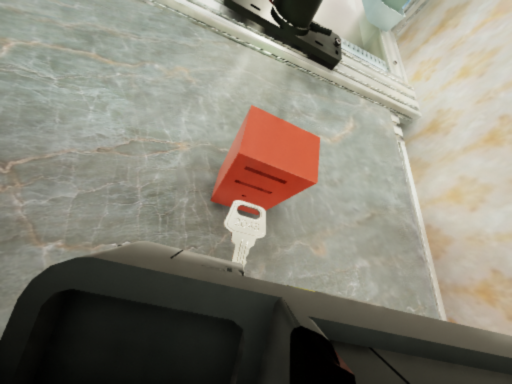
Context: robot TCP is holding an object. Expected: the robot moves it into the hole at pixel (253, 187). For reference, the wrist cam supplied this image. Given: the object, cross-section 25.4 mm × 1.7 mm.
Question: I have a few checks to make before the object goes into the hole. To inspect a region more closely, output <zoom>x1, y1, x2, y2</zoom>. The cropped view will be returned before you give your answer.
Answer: <zoom>190, 130, 330, 270</zoom>
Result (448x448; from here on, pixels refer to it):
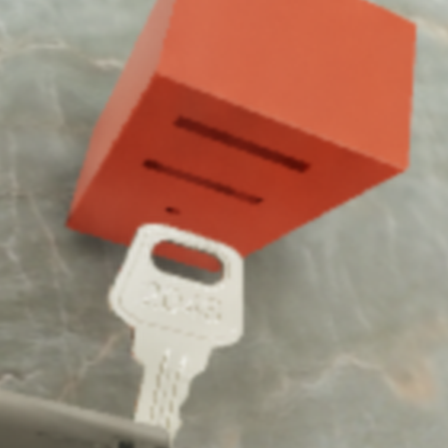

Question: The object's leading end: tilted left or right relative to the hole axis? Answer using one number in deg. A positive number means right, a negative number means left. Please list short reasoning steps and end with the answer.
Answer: Leading end at (193, 235)
30 mm back along its center line: (158, 402)
If it were straight, that would be at (158, 401)
The difference has a component of 0.4 px right
At about 6.0 px/mm, that's 0.4 / 6.0 = 0.1 mm
Its rear end leans asin(0.1 / 30) = 0° that way
=> 0

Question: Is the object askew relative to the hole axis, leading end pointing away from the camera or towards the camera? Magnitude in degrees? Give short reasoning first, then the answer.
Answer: If it were straight, the object would be seen about 70° from end-on
It's seen about 70° from end-on
Its rear end leans 70 - 70 = 0°
=> 0°

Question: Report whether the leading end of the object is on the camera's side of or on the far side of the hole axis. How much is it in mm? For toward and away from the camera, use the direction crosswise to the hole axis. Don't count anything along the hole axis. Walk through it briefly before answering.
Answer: Leading end at (193, 235), hole at (203, 182)
Gap along the axis ≈ 17.2 mm
Pushed straight in, it lands at (210, 155)
Its miss has a component of 28.3 px towards the camera
Scale that way ≈ 2.12 px/mm
Offset = 28.3 / 2.12 = 13.3 mm
=> camera's side, 13.3 mm

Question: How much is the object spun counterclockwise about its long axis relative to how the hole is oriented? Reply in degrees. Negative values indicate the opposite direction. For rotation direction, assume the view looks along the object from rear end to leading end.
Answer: -1
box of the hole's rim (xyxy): [141, 158, 264, 205]
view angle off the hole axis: 65°
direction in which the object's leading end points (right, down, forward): [0.18, -0.90, 0.40]
